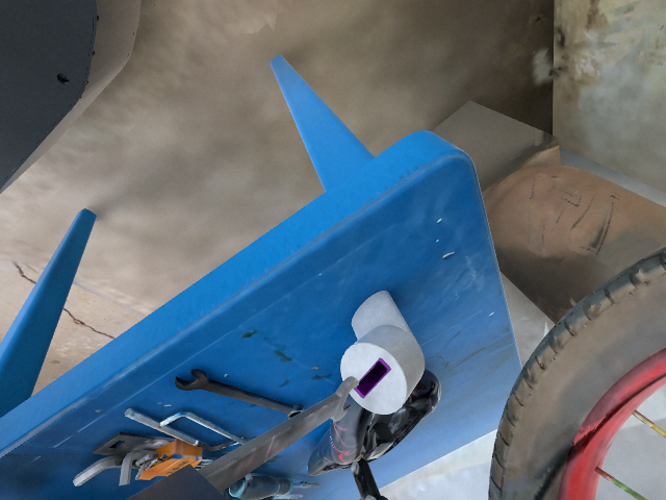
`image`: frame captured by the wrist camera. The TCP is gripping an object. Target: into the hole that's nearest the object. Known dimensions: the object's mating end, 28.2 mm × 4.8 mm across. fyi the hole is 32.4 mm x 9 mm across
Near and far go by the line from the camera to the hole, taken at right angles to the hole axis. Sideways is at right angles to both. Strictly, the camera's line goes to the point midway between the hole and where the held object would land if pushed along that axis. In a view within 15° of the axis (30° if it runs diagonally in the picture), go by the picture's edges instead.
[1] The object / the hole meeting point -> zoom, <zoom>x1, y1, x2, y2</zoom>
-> <zoom>210, 290, 420, 500</zoom>
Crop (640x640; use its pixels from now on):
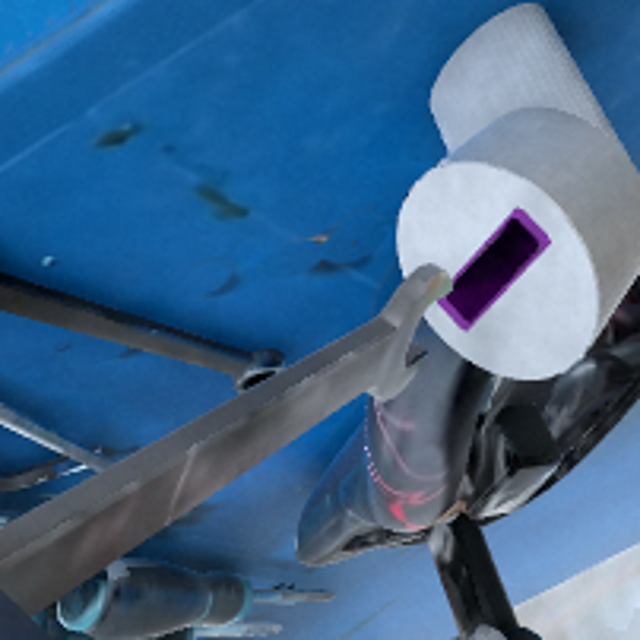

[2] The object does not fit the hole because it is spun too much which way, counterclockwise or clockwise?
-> counterclockwise

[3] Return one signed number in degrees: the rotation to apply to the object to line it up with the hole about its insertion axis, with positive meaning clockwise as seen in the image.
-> 21

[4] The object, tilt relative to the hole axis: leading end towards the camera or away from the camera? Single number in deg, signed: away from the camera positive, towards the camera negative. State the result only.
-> 16

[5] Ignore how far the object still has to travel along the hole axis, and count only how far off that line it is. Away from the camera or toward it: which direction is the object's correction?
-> Toward the camera.

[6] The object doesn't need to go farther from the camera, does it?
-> No, it doesn't.

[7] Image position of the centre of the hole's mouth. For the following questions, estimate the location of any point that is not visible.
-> [490, 271]

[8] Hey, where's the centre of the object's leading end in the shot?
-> [432, 315]

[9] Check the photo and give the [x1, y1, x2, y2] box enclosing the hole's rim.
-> [442, 215, 543, 324]

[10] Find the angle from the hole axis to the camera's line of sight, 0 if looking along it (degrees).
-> 40

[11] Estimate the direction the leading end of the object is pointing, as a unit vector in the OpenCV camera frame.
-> [0.47, 0.15, 0.87]

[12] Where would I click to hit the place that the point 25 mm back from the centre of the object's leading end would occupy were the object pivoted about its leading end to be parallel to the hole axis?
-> [369, 381]

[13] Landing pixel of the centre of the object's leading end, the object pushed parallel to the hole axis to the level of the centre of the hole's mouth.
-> [469, 276]
